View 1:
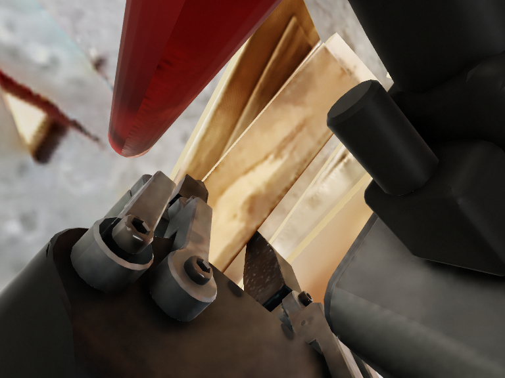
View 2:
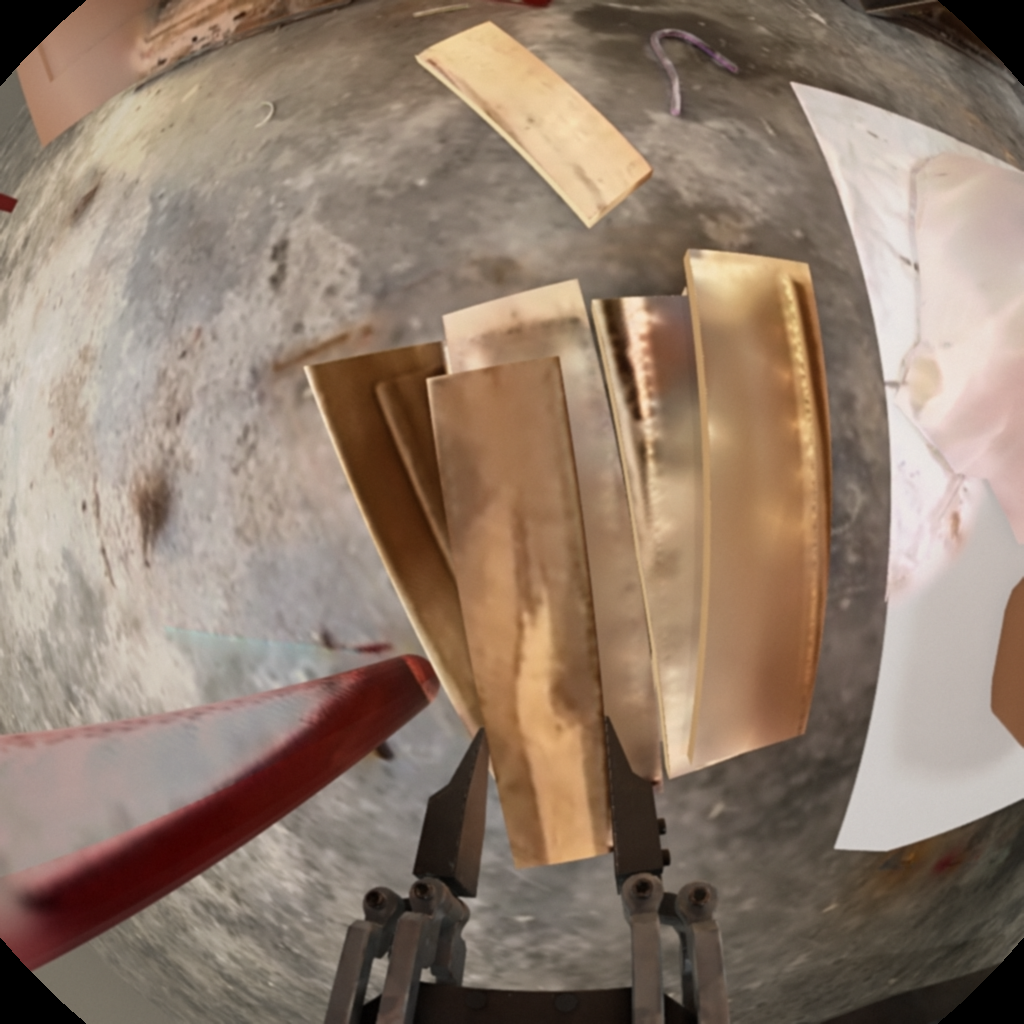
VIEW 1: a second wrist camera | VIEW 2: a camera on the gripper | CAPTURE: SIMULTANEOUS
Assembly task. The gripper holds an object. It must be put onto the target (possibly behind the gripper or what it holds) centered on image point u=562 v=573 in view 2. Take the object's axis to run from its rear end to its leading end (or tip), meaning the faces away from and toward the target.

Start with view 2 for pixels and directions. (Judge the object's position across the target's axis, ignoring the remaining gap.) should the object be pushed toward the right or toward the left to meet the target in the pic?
toward the right

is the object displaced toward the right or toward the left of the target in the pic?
toward the left

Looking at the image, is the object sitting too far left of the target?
Yes

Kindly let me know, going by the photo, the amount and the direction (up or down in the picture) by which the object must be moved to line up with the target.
Up, 23.0 mm

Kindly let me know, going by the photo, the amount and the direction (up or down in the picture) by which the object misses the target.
Down, 23.0 mm

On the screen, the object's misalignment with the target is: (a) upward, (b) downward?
(b) downward

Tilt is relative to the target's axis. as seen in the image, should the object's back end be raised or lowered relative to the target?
it should be lowered.
